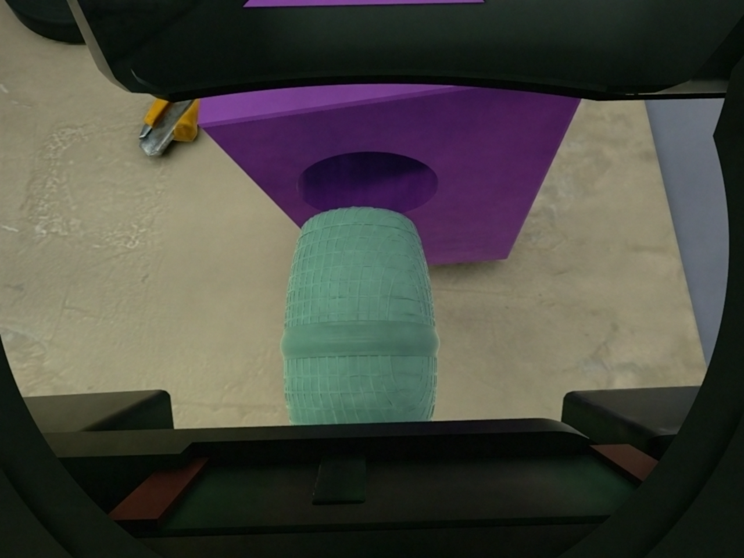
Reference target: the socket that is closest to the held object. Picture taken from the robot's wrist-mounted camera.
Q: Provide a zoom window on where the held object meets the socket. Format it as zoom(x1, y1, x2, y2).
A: zoom(70, 20, 510, 460)
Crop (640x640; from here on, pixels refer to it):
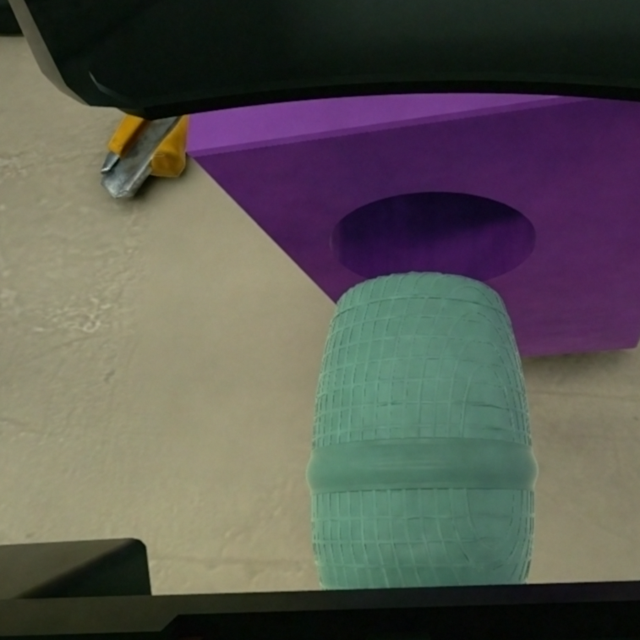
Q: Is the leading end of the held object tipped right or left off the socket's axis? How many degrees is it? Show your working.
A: Leading end at (420, 297)
50 mm back along its center line: (423, 535)
If it were straight, that would be at (424, 535)
The difference has a component of 1.6 px left
At about 5.08 px/mm, that's 1.6 / 5.08 = 0.3 mm
Its rear end leans asin(0.3 / 50) = 0° that way
=> 0°
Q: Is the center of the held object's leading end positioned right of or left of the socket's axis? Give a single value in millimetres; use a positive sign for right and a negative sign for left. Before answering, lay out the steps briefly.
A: Leading end at (420, 297), socket at (433, 248)
Gap along the axis ≈ 14.9 mm
Pushed straight in, it lands at (419, 235)
Its miss has a component of 13.7 px left
Scale that way ≈ 4.38 px/mm
Offset = 13.7 / 4.38 = 3.1 mm
=> -3.1
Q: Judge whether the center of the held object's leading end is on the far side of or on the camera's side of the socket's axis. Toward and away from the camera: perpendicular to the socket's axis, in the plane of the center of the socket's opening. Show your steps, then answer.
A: Leading end at (420, 297), socket at (433, 248)
Gap along the axis ≈ 14.9 mm
Pushed straight in, it lands at (419, 235)
Its miss has a component of 13.0 px towards the camera
Scale that way ≈ 2.05 px/mm
Offset = 13.0 / 2.05 = 6.3 mm
=> camera's side
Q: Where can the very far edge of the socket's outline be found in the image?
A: (433, 288)
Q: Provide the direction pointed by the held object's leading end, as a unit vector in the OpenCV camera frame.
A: [-0.02, -0.97, 0.24]
